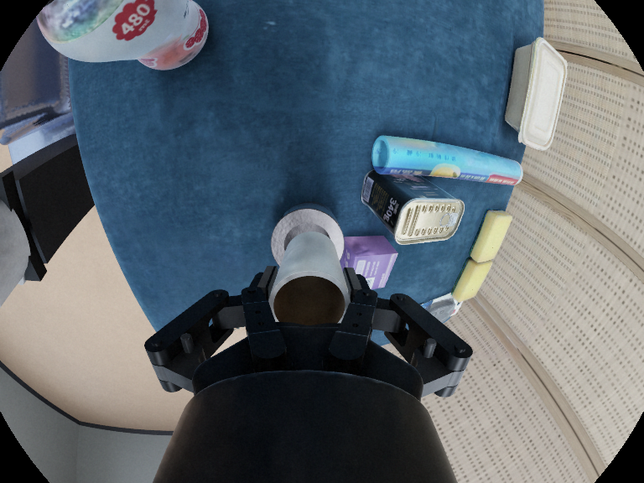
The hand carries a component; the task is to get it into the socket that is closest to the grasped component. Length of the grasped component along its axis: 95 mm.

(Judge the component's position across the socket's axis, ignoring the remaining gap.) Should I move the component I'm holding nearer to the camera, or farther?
I should move it farther.
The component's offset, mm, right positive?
4.0 mm
